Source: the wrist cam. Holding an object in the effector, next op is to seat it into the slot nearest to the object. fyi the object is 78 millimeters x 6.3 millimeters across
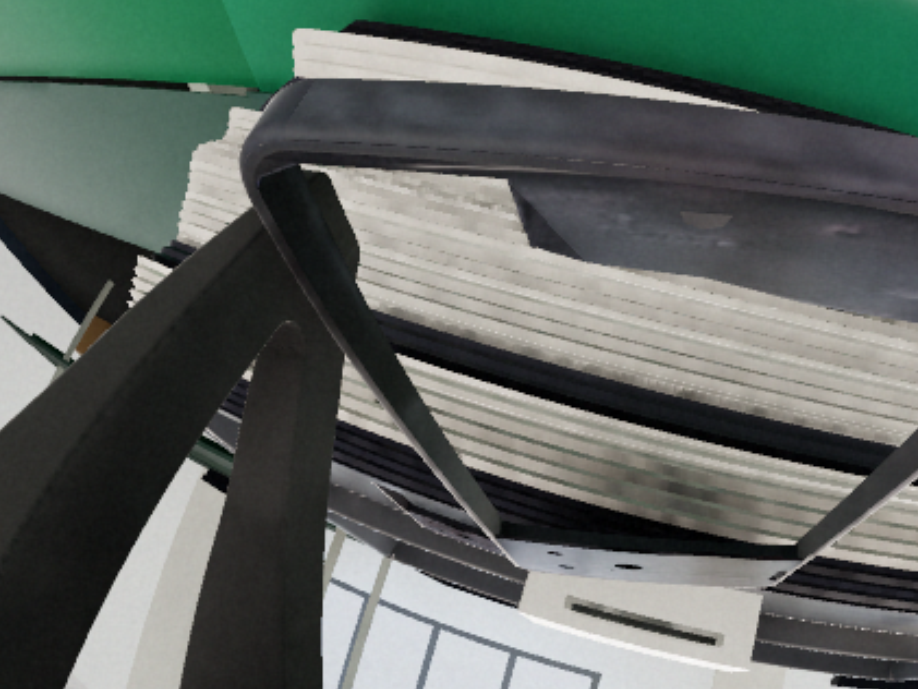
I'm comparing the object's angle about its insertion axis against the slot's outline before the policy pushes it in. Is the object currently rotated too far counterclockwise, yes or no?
Yes.
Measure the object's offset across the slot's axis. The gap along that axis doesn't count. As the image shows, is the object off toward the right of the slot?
No
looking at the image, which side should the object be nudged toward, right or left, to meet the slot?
right
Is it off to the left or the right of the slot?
left
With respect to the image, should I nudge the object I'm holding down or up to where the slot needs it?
down
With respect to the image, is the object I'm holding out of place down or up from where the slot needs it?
up
